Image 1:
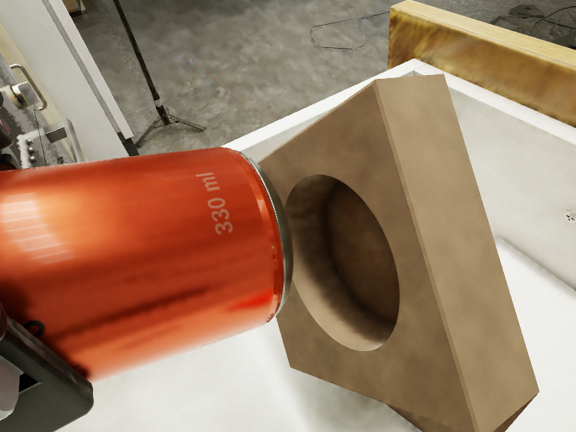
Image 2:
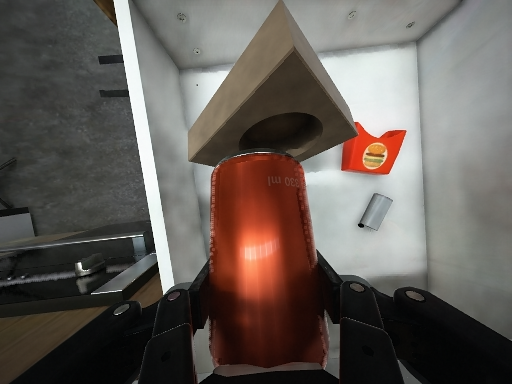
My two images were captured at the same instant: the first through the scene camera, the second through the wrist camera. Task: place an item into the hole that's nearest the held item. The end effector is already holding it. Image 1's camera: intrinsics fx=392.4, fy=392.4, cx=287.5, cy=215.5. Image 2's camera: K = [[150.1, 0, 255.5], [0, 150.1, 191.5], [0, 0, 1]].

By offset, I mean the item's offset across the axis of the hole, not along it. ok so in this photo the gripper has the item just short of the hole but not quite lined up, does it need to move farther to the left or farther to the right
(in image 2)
farther to the right
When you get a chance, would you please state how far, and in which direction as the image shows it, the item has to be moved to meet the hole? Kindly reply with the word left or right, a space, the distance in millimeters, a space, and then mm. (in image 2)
right 20.5 mm
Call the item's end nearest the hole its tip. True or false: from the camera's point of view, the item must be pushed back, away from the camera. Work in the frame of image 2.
True
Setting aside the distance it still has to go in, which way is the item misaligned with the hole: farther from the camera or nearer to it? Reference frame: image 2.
Nearer
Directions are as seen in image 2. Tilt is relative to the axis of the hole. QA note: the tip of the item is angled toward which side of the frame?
Right
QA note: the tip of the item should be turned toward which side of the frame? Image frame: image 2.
Left
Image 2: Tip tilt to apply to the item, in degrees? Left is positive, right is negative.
+4°
